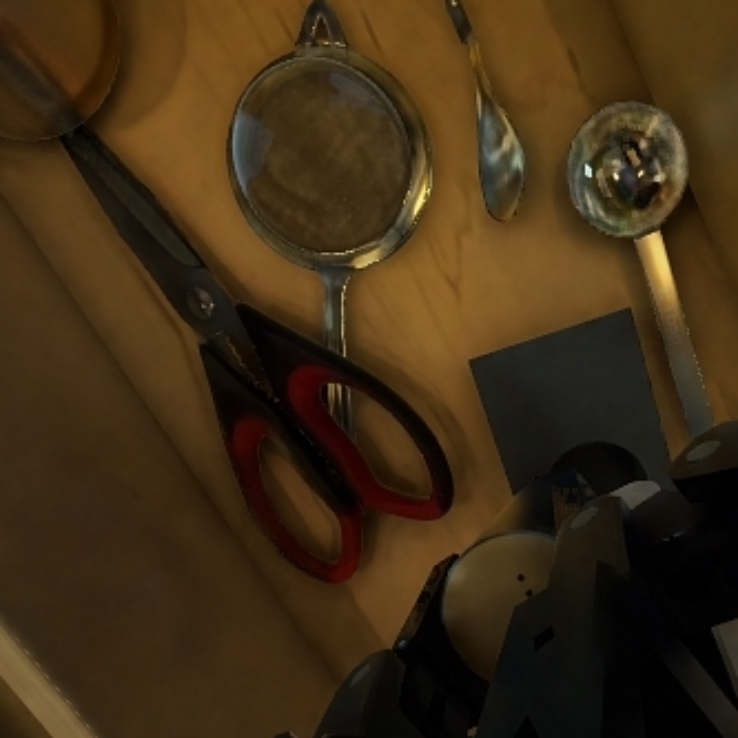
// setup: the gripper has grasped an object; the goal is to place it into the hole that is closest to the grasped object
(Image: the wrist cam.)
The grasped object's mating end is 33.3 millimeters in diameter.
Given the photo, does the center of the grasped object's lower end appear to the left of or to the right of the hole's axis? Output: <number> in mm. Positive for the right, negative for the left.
-17
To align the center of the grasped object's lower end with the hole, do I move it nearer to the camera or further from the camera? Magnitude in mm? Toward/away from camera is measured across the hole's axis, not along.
4 mm nearer
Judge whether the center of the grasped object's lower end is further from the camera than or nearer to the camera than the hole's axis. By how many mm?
4 mm further
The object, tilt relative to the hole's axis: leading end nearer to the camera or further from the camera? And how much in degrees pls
7° further
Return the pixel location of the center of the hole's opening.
(596, 493)
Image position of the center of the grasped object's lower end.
(555, 517)
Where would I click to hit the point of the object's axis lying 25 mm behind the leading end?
(550, 535)
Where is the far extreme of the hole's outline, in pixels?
(608, 540)
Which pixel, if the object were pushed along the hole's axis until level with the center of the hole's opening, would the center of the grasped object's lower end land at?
(555, 513)
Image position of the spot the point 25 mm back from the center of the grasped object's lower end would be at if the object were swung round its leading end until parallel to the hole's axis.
(558, 543)
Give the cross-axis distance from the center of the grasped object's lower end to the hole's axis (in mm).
17
